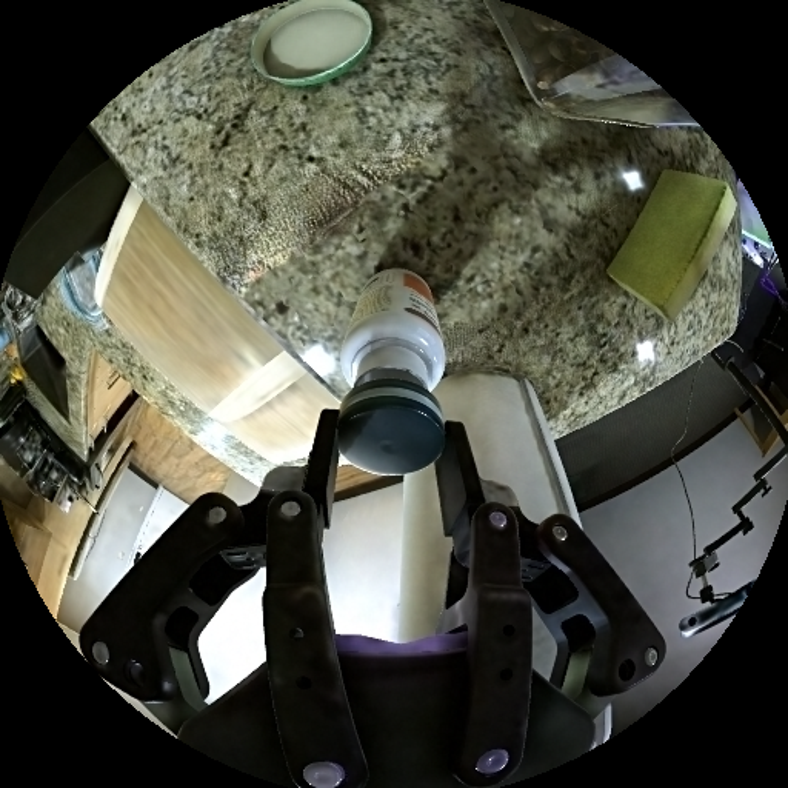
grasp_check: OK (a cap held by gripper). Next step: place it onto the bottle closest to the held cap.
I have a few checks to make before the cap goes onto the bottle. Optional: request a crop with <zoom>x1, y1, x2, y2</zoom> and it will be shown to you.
<zoom>290, 300, 470, 480</zoom>
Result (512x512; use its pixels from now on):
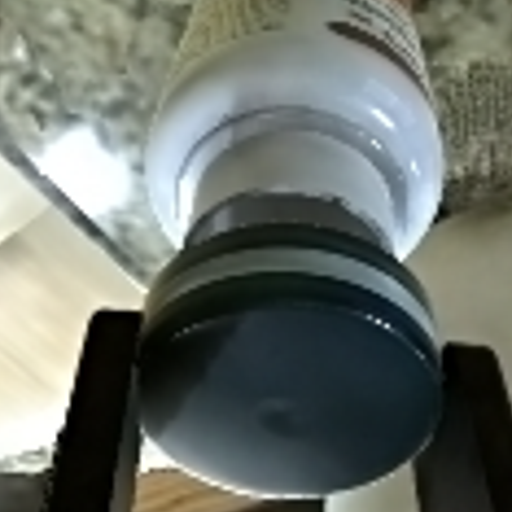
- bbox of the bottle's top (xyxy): [178, 185, 397, 350]
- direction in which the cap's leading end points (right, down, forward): [0.03, -0.65, 0.76]
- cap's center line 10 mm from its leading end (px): (285, 394)
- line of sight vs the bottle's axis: 42 degrees
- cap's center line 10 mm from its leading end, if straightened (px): (284, 395)
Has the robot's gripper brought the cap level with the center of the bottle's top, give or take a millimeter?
no
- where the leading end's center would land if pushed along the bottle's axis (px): (290, 283)
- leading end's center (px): (287, 338)
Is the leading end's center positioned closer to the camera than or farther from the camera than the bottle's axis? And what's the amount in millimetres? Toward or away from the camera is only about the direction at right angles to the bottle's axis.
farther, 1.6 mm
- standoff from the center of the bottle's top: 11.1 mm
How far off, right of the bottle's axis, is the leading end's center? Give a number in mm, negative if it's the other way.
0.5
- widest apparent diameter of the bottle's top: 219 px
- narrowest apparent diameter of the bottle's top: 164 px
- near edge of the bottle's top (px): (292, 185)
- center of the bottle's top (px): (287, 275)
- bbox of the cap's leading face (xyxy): [141, 219, 435, 430]
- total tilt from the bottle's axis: 1 degree
